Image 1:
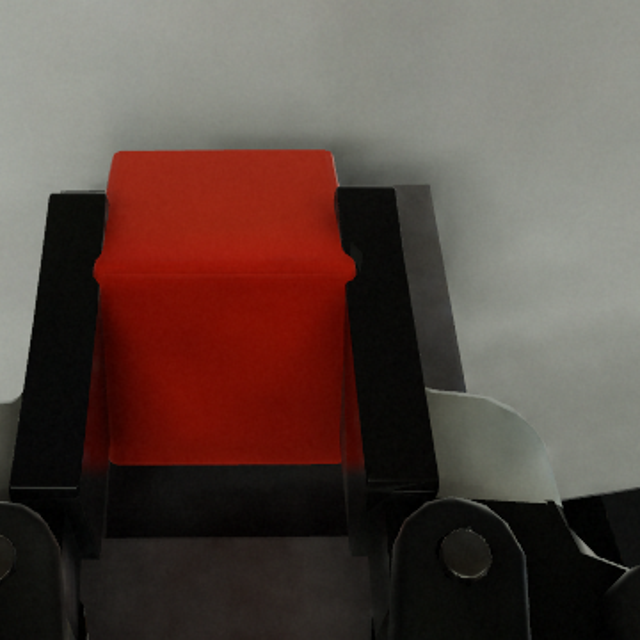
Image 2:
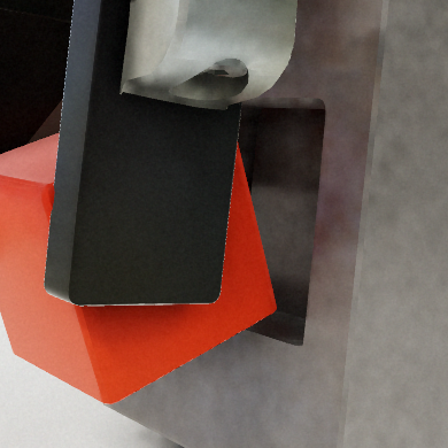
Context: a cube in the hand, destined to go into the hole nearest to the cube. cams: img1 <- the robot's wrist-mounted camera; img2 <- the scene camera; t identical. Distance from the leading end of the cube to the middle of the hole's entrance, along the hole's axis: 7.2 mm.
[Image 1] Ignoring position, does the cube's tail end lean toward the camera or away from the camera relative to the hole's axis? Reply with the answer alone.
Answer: Away
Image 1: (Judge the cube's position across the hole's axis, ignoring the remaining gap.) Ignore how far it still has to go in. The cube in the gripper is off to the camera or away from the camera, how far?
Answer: To the camera, 1 mm.
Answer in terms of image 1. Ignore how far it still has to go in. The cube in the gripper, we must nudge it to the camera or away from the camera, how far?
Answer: Away from the camera, 1 mm.
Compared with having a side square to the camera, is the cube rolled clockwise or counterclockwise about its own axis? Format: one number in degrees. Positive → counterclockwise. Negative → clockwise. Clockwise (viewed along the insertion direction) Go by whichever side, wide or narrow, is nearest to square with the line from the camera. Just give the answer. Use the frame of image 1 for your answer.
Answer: 0
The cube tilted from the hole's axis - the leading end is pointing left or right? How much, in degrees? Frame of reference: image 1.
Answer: 1° left
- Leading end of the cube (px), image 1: [225, 390]
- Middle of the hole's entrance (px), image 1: [224, 410]
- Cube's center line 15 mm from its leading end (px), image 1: [225, 299]
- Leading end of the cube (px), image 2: [197, 204]
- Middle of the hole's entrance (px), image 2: [235, 210]
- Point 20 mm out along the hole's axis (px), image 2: [125, 204]
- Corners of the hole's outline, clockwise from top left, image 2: [179, 95], [328, 98], [302, 348], [160, 302]
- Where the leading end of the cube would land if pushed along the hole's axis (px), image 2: [234, 206]
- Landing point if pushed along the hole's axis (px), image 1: [226, 414]
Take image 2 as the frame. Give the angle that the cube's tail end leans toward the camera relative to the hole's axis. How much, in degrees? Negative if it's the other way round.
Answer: -2
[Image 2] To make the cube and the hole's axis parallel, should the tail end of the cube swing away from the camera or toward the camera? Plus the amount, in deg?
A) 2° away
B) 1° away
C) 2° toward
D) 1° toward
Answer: C
